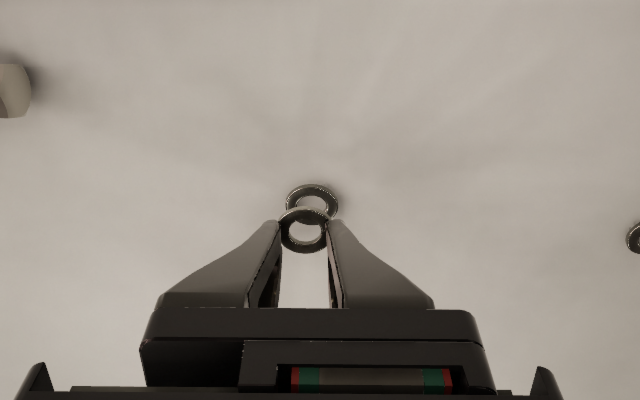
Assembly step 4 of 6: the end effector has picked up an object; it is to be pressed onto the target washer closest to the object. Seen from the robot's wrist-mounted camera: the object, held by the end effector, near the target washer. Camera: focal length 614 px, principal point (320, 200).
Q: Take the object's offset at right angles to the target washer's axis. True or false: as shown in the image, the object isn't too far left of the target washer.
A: False
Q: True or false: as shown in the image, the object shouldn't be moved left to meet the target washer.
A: True
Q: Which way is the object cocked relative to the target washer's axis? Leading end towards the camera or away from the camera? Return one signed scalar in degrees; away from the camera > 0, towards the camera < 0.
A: 5.7
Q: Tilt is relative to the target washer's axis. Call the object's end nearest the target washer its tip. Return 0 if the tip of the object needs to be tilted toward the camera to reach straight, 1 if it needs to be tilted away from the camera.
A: 0
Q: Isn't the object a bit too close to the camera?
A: Yes
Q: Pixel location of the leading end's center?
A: (305, 228)
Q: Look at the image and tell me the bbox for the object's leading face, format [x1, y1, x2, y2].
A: [276, 205, 334, 250]
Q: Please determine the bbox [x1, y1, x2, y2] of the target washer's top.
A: [285, 187, 338, 226]
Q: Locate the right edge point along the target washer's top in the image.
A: (338, 208)
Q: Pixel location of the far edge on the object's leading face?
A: (304, 250)
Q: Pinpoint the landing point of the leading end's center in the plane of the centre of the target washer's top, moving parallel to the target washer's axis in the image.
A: (307, 189)
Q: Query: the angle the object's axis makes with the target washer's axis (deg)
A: 5.7
